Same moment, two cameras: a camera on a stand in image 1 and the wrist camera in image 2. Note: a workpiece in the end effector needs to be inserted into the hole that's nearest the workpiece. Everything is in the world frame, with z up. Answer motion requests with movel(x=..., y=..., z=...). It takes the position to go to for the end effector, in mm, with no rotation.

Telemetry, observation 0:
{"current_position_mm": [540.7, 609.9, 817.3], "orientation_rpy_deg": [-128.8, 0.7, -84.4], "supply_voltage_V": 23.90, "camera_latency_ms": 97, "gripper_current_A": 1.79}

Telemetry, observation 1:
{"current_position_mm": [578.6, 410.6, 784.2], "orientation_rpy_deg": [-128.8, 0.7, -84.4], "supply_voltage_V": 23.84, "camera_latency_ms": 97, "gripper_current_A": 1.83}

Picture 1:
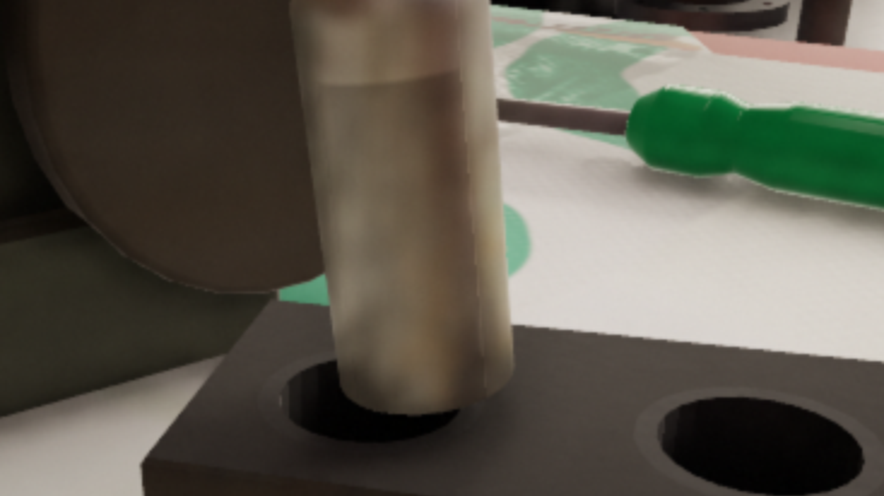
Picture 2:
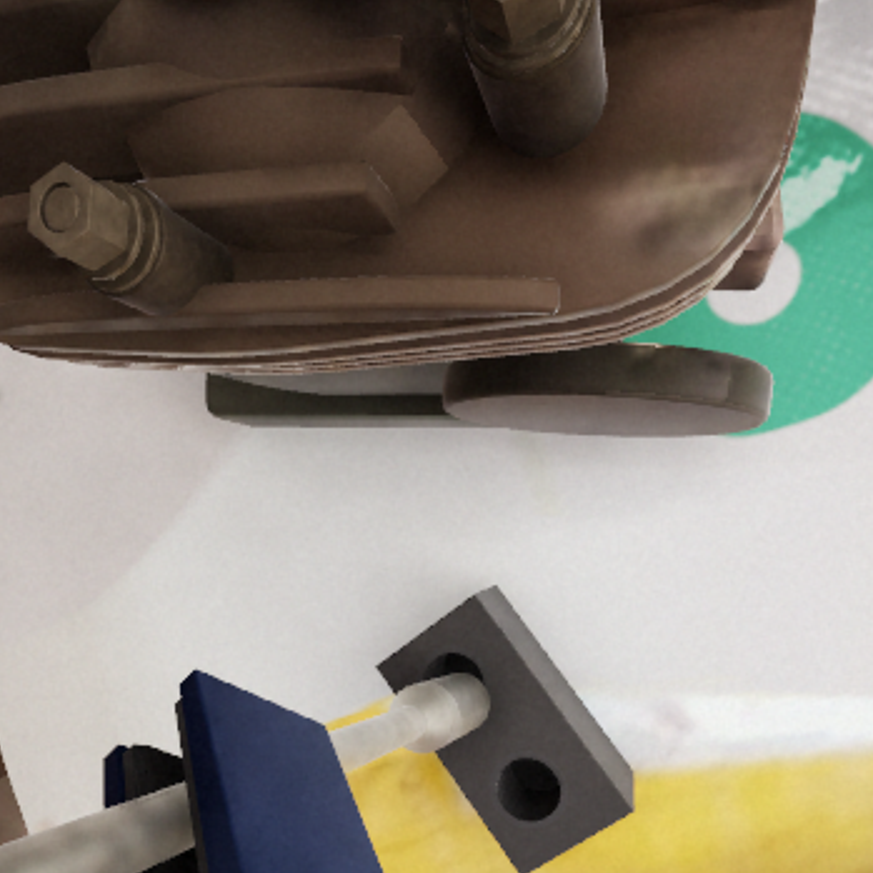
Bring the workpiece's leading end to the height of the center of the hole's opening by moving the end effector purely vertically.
movel(x=578.6, y=410.6, z=781.3)

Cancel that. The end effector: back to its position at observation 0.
movel(x=540.7, y=609.9, z=817.3)

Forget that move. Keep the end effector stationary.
movel(x=578.6, y=410.6, z=784.2)
